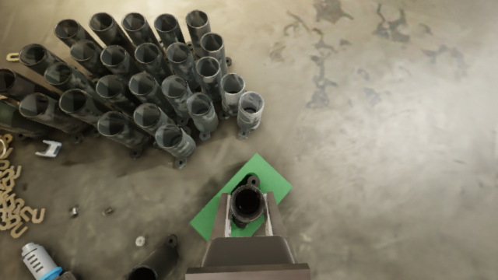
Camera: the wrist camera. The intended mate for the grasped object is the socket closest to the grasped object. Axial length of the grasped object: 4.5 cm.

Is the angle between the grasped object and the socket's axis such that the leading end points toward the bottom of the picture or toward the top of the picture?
down

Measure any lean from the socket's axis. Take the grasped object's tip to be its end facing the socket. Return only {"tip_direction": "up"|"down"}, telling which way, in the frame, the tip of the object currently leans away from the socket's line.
{"tip_direction": "down"}

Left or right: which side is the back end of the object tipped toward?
Left

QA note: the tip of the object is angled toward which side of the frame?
Right

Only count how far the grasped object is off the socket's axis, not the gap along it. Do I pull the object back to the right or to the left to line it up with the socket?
left

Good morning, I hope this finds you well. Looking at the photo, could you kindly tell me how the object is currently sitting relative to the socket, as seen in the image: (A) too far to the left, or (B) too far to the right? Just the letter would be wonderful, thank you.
B
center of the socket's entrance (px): [245, 200]
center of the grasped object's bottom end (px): [247, 200]
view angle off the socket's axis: 4 degrees
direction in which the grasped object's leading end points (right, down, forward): [0.00, 0.27, 0.96]
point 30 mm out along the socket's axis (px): [247, 203]
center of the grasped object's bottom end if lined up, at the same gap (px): [245, 200]
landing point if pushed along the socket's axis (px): [247, 200]
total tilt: 4 degrees
